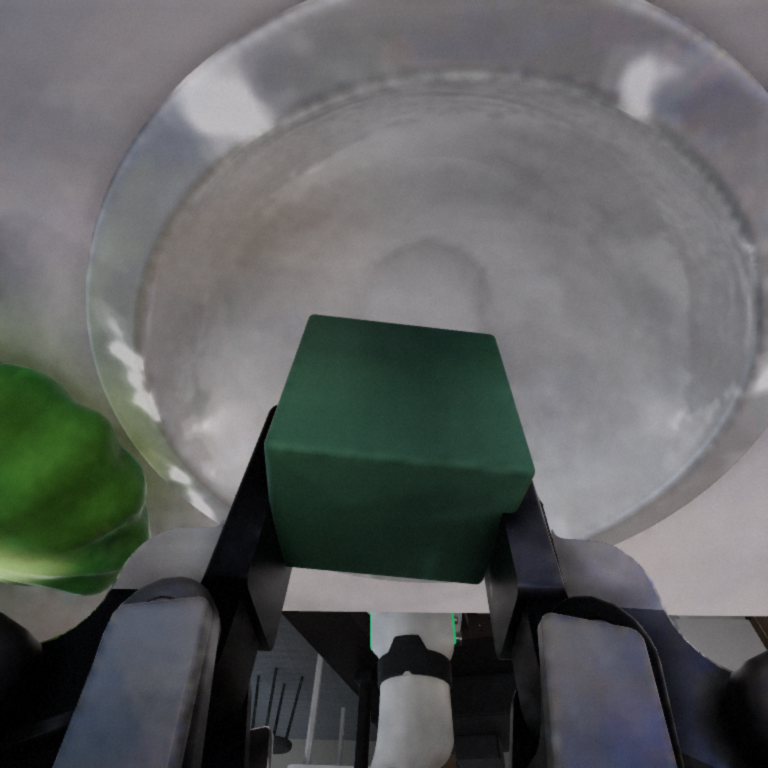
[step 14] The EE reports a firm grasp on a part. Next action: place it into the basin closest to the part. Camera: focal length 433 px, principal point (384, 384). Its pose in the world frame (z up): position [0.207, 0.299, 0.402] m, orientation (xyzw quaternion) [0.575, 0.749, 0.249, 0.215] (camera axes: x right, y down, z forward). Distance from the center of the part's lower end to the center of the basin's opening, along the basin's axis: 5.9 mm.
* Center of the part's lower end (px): (393, 383)
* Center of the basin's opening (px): (433, 421)
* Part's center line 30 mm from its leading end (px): (389, 495)
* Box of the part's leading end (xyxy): [309, 311, 495, 441]
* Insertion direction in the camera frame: [0.03, -0.62, 0.78]
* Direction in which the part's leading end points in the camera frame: [0.04, -0.62, 0.79]
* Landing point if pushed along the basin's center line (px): (394, 367)
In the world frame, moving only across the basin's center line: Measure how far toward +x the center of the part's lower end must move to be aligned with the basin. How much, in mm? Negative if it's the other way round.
13.4
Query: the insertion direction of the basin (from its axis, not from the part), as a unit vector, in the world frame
[0.00, 0.00, -1.00]
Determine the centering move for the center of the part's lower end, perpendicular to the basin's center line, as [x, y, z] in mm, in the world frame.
[13.4, 13.9, 0.0]
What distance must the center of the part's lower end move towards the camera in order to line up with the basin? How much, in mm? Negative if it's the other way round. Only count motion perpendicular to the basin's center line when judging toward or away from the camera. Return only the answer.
-17.1
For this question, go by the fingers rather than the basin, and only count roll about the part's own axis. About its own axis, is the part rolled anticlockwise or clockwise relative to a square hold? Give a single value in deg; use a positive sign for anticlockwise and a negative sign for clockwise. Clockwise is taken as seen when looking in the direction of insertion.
-7
